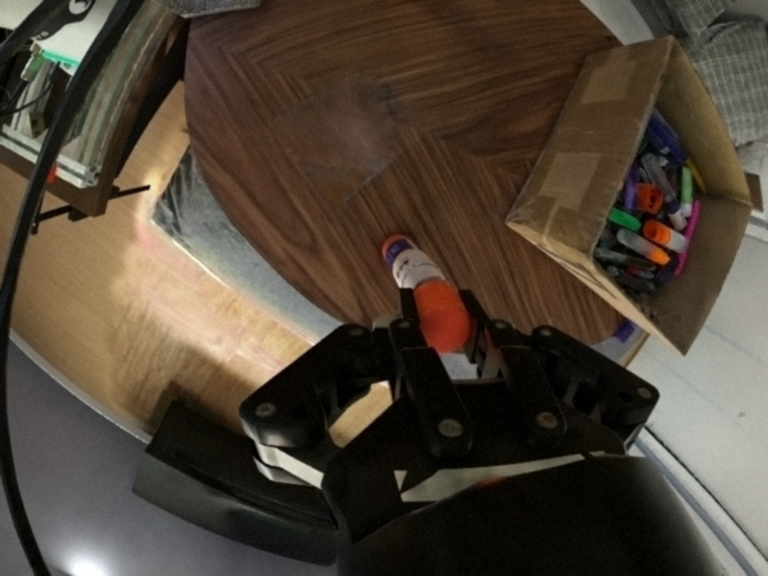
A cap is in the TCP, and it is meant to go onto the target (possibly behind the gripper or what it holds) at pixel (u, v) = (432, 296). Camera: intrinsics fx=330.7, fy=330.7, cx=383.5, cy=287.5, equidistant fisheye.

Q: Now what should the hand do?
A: Tilt the cap's rear end 6° right and 3° toward the top of the picture, pivoting on its leading end. Shift the cap 2 mm right and 1 mm toward the top of the picture. Then push it straight on.
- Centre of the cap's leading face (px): (434, 304)
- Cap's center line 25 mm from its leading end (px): (443, 330)
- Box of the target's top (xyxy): [410, 275, 453, 316]
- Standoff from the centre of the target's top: 9 mm
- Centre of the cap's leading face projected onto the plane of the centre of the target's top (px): (429, 297)
